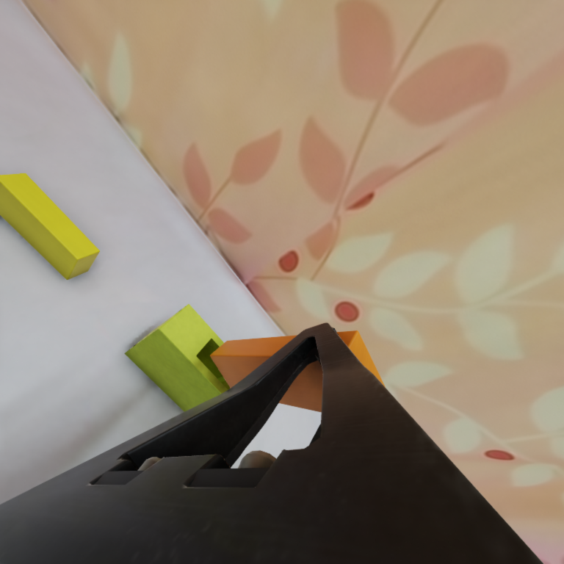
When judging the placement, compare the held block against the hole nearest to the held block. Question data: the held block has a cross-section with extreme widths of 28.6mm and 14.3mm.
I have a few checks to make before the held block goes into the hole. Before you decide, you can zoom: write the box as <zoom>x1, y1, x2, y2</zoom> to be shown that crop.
<zoom>130, 270, 330, 470</zoom>
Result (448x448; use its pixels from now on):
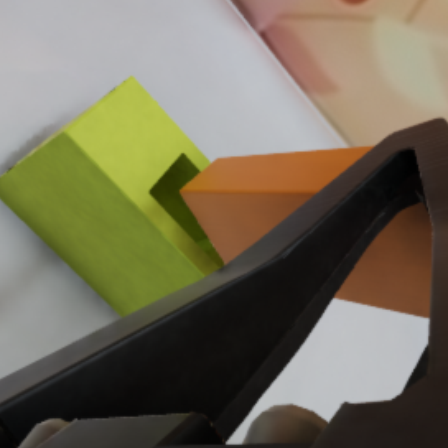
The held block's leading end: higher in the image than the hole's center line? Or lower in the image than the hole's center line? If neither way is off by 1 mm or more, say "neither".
Lower
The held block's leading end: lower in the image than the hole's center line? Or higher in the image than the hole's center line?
Lower
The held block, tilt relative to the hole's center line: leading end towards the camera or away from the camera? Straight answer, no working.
Away
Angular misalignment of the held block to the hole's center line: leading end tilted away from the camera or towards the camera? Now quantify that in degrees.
9° away
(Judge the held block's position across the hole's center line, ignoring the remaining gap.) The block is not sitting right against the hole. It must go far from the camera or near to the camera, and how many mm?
Far from the camera, by 2.7 mm.
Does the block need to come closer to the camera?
No.
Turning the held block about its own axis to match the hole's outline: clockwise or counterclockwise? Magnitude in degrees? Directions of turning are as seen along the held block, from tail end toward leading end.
7° counterclockwise
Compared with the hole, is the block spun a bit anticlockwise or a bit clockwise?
clockwise
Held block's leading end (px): (225, 216)
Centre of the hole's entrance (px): (201, 209)
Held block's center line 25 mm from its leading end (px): (281, 220)
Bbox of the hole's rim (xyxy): [147, 151, 248, 269]
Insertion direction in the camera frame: [-0.73, 0.43, 0.54]
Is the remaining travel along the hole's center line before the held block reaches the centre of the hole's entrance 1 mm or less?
No
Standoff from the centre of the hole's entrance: 12.8 mm
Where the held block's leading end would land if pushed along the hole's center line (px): (198, 226)
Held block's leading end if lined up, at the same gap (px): (227, 198)
